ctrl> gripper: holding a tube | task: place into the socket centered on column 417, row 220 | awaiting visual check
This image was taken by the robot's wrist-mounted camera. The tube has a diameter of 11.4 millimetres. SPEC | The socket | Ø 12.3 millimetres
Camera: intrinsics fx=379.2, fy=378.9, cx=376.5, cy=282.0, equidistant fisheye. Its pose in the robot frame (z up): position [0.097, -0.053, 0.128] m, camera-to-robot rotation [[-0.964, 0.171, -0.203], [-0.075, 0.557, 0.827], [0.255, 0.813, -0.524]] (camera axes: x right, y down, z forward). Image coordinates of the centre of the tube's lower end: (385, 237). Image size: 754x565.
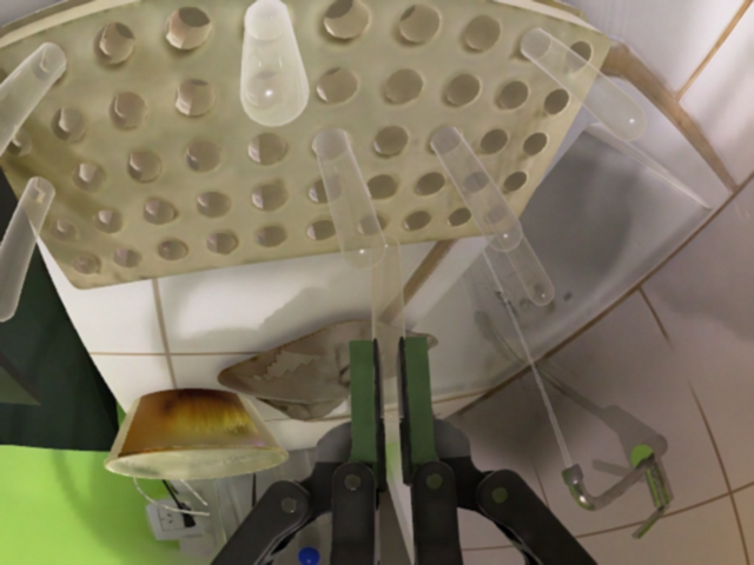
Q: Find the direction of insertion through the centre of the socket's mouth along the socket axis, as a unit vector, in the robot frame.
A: [0.00, 0.00, -1.00]

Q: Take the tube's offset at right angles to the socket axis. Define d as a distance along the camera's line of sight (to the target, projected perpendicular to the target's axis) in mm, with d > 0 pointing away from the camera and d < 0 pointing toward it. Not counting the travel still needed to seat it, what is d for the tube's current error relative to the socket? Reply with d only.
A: -10.7

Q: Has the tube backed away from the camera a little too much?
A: No

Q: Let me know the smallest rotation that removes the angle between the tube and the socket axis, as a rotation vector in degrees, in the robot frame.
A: [2, -14, 0]

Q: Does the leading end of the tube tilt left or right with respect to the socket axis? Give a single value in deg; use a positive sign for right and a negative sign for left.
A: +14

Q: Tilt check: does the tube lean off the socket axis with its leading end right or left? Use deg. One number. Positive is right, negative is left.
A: +14

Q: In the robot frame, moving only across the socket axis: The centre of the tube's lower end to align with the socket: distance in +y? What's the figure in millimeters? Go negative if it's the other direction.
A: +4.4

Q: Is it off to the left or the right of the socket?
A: left

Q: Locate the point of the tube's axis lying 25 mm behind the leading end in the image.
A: (387, 291)

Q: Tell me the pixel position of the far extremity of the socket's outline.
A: (420, 228)

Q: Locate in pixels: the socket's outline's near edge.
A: (414, 212)

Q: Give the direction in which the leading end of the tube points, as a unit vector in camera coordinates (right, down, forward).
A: [-0.01, -0.85, 0.52]

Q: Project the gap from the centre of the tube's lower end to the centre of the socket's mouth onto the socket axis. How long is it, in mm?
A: 10.2 mm

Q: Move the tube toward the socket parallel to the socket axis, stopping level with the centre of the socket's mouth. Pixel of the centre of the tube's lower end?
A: (378, 219)
